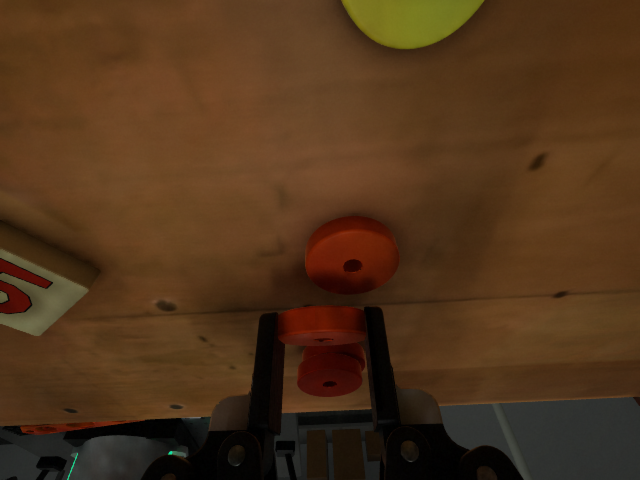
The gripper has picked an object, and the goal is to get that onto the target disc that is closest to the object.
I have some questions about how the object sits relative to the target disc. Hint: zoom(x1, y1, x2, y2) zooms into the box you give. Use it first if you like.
zoom(210, 170, 440, 400)
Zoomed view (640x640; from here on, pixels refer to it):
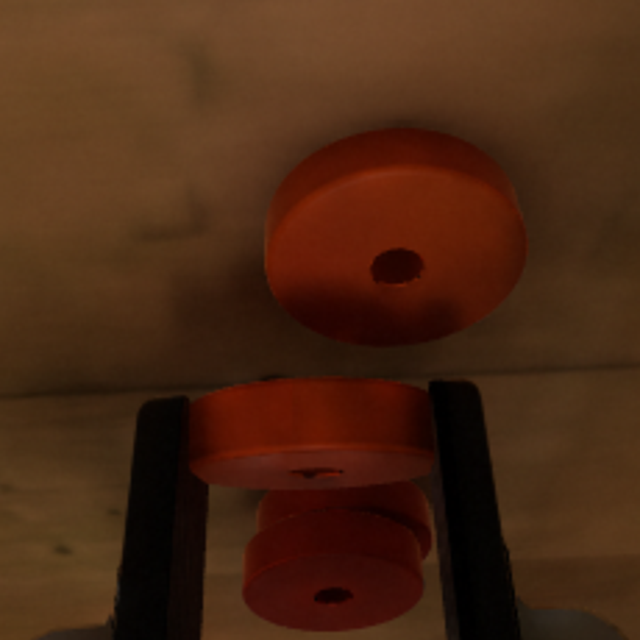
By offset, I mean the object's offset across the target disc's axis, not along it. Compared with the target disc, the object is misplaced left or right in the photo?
Left
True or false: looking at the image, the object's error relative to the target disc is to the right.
False
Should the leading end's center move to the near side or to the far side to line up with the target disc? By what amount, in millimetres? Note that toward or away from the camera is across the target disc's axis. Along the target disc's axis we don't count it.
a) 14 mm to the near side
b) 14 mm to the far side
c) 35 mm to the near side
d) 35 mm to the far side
a
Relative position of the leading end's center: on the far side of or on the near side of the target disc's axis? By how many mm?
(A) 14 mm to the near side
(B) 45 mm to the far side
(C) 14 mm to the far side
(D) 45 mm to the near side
C
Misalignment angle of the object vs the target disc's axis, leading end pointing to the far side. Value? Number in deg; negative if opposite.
-22
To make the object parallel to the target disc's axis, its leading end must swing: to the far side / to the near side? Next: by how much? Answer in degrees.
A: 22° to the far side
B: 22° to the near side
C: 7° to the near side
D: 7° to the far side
A
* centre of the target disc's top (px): [396, 268]
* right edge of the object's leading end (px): [438, 400]
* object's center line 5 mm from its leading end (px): [313, 442]
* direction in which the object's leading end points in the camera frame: [-0.03, -0.90, 0.44]
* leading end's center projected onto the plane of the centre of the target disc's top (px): [309, 337]
